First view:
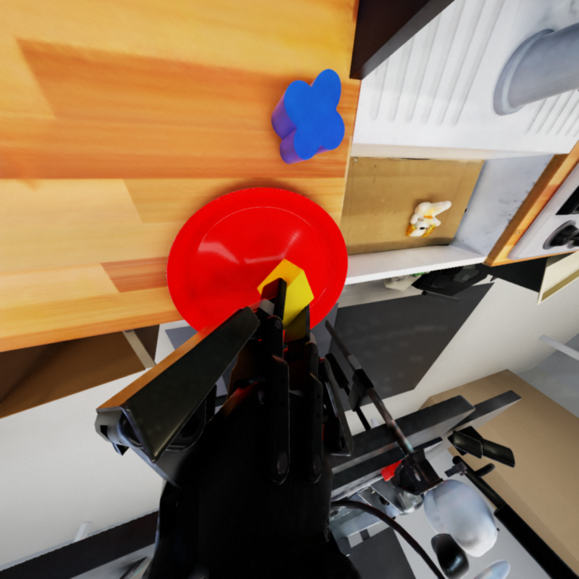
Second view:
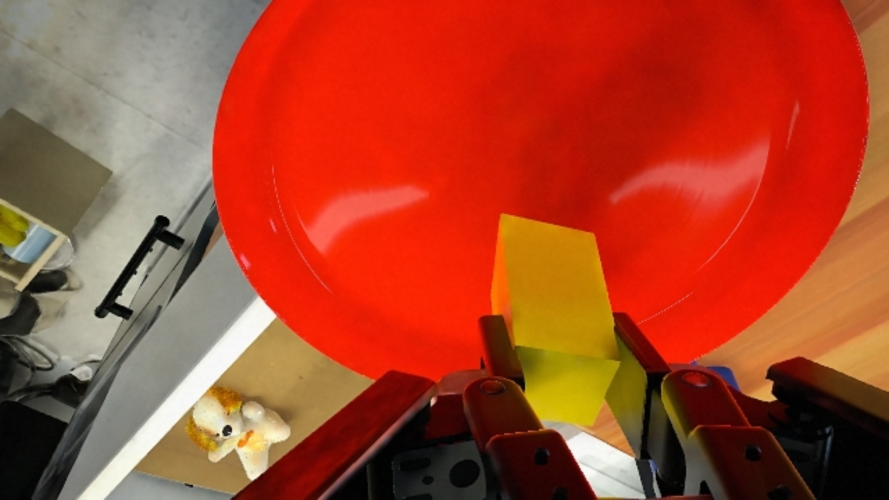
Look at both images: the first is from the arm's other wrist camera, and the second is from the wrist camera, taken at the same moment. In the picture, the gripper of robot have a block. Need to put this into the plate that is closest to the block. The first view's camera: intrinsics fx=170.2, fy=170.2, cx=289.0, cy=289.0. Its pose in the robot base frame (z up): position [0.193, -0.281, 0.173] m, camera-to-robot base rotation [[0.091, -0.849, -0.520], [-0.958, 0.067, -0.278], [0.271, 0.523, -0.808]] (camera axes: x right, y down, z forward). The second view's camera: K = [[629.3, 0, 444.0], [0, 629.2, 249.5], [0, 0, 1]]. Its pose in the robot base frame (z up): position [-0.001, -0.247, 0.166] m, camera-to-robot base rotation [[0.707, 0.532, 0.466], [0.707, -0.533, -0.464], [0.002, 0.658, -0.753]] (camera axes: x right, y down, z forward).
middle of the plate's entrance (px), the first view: (269, 288)
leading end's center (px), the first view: (276, 284)
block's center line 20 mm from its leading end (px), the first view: (283, 292)
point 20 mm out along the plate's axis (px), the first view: (273, 299)
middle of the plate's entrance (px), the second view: (531, 223)
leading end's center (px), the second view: (539, 265)
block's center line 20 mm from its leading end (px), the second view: (548, 323)
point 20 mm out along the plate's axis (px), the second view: (539, 269)
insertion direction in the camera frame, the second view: [0.00, -0.66, 0.75]
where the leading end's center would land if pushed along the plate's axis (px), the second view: (536, 247)
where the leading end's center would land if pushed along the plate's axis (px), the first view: (274, 280)

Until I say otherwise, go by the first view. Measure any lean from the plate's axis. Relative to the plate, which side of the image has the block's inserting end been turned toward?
Left

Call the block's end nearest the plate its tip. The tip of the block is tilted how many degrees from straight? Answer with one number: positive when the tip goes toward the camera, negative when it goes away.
-6°

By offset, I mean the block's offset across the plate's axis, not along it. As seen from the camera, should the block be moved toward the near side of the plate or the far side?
far

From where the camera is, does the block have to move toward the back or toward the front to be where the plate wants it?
back

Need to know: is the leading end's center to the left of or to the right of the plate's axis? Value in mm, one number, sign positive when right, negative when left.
7.7

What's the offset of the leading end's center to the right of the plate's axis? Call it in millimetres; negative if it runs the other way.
7.7
